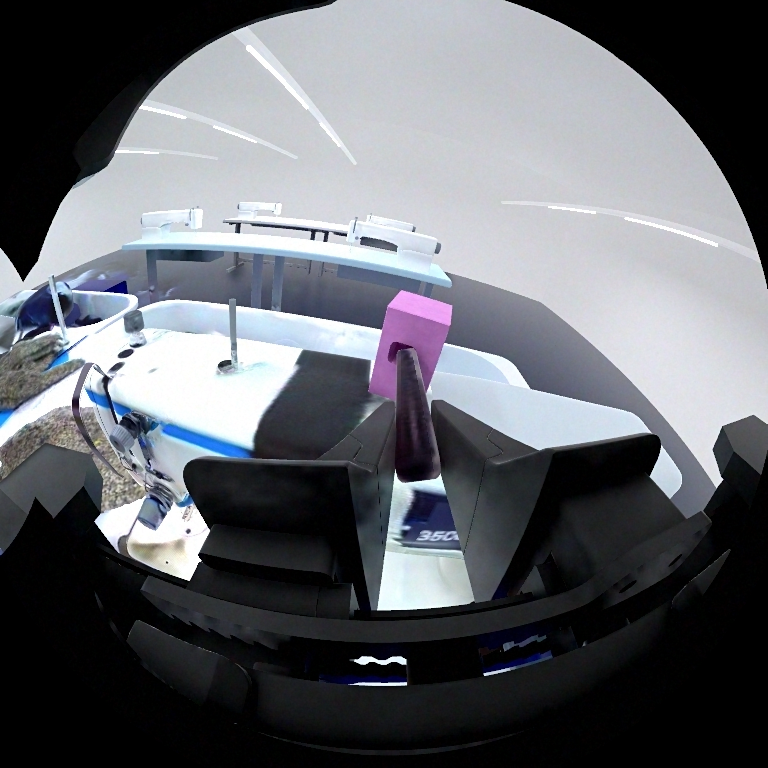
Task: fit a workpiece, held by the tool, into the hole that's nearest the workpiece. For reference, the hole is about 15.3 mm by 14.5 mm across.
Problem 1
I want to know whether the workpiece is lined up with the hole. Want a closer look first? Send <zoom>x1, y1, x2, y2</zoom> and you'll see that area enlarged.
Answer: <zoom>360, 310, 460, 410</zoom>
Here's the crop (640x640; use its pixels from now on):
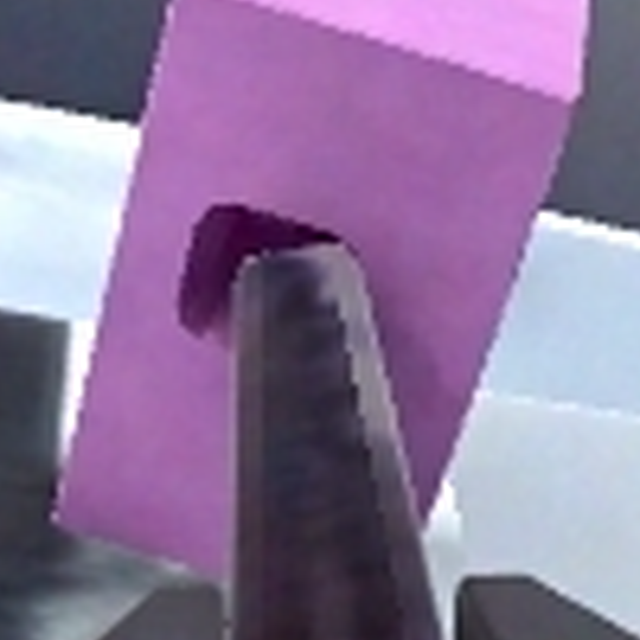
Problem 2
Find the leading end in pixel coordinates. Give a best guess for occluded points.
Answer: (301, 296)
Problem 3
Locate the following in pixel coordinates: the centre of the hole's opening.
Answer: (266, 288)
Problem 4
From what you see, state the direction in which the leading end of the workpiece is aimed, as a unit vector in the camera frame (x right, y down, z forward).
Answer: [0.03, -0.51, 0.86]
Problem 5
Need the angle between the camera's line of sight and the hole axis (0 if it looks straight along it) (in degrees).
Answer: 27 degrees
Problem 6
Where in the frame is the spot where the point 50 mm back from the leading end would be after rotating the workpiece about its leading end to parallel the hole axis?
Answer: (170, 617)
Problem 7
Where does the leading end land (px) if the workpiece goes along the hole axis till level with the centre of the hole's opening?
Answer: (307, 282)
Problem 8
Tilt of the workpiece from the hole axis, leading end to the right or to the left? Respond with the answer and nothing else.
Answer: left
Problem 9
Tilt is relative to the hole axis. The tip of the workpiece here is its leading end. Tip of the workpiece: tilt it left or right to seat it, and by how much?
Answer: Right by 11°
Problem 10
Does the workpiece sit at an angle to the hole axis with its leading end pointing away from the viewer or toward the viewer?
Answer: away
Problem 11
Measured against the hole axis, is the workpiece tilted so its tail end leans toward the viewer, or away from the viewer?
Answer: toward
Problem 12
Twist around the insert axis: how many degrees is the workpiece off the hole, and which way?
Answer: 23°, counterclockwise
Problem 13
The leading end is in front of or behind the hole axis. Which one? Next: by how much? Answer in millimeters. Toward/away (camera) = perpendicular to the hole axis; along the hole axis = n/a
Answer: in front, 2.2 mm
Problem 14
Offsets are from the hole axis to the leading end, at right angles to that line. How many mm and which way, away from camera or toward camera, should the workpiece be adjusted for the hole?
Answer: 2.2 mm away from the camera.
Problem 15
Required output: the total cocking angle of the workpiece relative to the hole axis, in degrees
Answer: 12 degrees
